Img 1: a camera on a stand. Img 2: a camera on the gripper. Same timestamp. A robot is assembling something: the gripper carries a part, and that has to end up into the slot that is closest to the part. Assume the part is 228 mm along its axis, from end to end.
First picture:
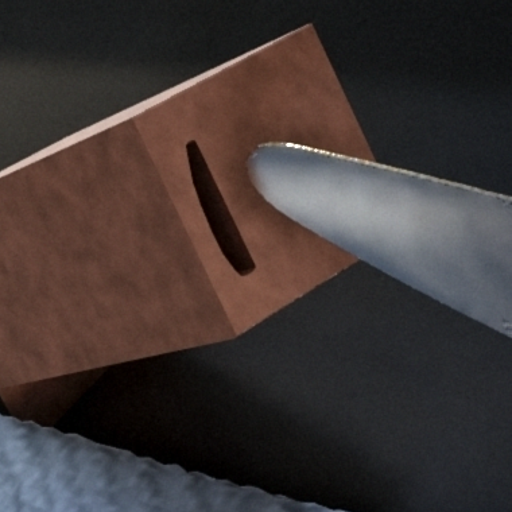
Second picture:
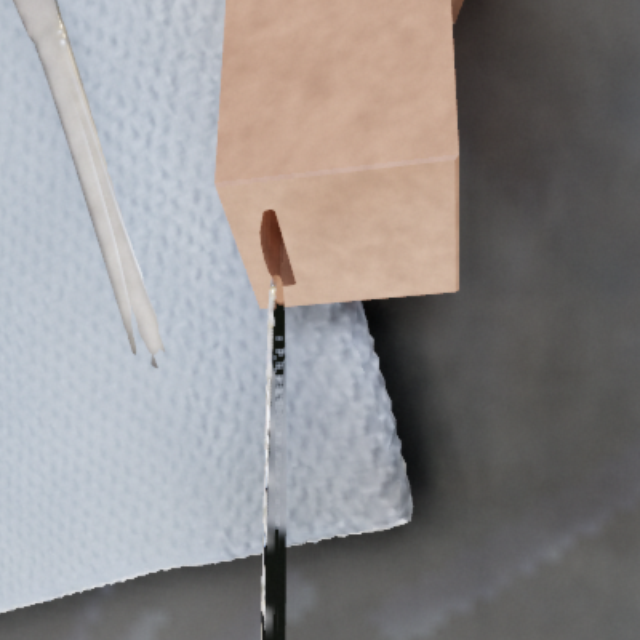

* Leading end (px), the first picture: [247, 163]
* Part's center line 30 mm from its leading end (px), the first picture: [442, 245]
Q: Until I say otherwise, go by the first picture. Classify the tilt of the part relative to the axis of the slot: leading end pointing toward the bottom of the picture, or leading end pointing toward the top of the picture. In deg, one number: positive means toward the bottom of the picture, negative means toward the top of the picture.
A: -31
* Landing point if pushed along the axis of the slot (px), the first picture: [209, 177]
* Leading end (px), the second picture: [276, 274]
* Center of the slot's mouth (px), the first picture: [215, 210]
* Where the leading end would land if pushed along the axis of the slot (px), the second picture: [277, 232]
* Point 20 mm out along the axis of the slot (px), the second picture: [270, 364]
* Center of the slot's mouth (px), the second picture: [274, 250]
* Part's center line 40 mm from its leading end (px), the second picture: [271, 539]
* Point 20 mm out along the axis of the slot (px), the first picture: [324, 173]
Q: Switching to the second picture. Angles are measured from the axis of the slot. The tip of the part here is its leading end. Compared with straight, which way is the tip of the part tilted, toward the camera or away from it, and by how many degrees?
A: Toward the camera, 31°
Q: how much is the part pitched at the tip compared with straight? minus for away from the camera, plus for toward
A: +31°
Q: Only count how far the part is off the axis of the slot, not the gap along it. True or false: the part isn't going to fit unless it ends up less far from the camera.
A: False
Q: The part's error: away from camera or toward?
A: Toward the camera.
